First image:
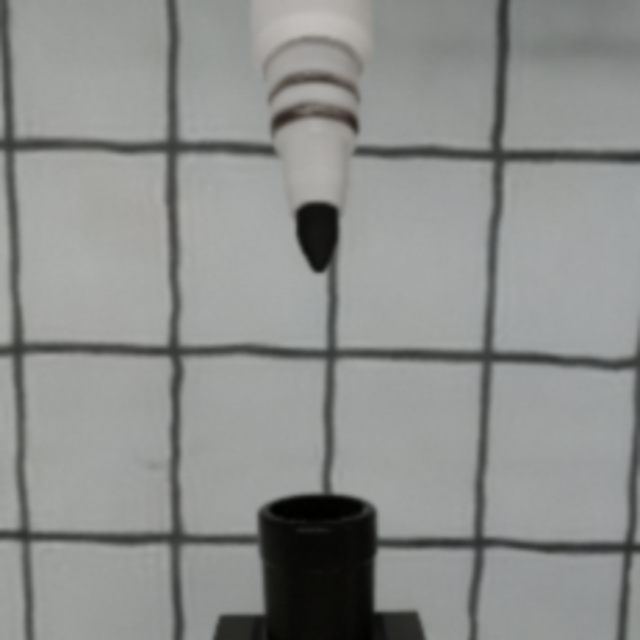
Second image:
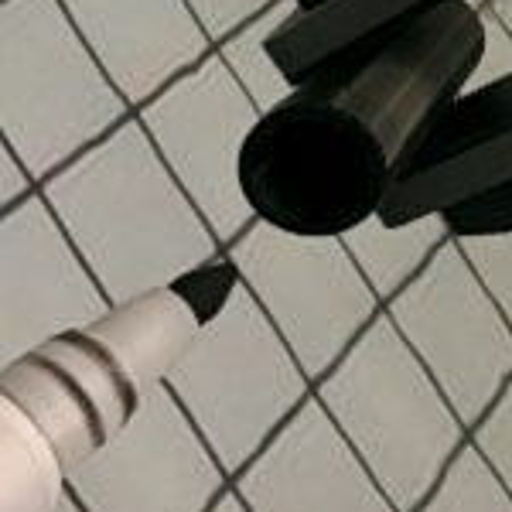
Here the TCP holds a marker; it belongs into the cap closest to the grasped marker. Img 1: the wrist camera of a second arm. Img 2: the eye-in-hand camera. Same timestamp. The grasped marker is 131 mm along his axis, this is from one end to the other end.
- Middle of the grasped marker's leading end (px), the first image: (318, 271)
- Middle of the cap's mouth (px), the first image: (317, 507)
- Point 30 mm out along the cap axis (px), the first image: (311, 281)
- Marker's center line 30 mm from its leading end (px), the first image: (312, 64)
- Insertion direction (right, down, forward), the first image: [0.03, 0.97, 0.22]
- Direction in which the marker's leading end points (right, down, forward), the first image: [0.02, 0.95, -0.30]
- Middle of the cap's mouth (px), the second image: (308, 173)
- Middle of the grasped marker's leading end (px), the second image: (234, 267)
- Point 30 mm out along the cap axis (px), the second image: (206, 287)
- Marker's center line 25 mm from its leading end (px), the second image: (44, 413)
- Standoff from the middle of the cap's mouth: 31.6 mm
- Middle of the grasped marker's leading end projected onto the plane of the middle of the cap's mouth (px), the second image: (340, 147)
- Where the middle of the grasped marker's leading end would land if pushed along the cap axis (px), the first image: (324, 517)

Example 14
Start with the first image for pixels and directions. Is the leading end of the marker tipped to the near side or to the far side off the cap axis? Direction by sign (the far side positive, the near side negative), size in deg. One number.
-30

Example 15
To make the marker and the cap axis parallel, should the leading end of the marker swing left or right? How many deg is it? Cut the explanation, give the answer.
0 degrees

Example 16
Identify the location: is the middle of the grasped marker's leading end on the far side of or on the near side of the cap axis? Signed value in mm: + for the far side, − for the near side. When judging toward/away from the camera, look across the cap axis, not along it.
-4.7

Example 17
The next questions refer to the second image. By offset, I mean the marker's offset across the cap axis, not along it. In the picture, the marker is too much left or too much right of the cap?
Too much right

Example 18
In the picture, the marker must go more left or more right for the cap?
More left
